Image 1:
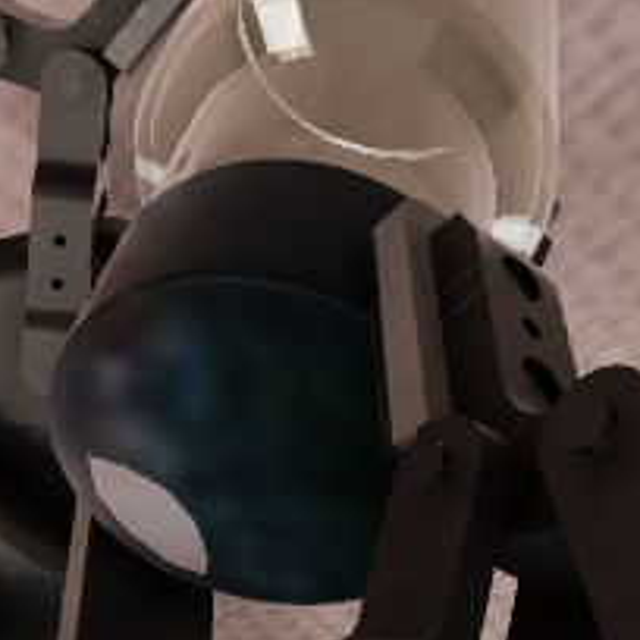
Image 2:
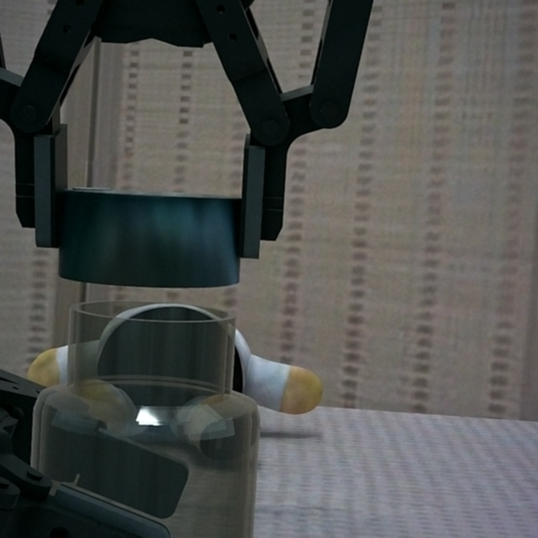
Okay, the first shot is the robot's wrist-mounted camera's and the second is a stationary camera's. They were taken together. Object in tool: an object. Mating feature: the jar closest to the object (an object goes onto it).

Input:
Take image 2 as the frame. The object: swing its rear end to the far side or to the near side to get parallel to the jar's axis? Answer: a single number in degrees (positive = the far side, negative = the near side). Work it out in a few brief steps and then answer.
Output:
If it were straight, the object would be seen about 85° from end-on
It's seen about 85° from end-on
Its rear end leans 85 - 85 = 0°
So: 0
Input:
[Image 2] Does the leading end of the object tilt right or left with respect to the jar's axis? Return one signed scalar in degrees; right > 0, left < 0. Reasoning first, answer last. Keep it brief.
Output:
Leading end at (149, 278)
20 mm back along its center line: (151, 218)
If it were straight, that would be at (152, 218)
The difference has a component of 1.0 px left
At about 3.05 px/mm, that's 1.0 / 3.05 = 0.3 mm
Its rear end leans asin(0.3 / 20) = 1° that way, so its leading end points right
So: 1
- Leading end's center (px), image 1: (296, 334)
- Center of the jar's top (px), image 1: (309, 281)
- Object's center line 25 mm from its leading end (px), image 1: (264, 444)
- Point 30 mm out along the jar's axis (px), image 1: (274, 402)
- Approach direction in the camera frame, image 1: [0.19, -0.62, 0.76]
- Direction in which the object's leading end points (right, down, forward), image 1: [0.19, -0.63, 0.75]
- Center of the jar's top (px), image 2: (154, 310)
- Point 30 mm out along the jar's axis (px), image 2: (159, 220)
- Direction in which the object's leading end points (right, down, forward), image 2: [-0.05, 1.00, 0.08]
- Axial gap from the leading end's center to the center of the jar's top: 10.7 mm
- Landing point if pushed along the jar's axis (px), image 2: (147, 310)
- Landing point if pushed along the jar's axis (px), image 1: (308, 295)
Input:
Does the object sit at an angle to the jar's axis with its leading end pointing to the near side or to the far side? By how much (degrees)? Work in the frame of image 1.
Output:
Near side, 1°
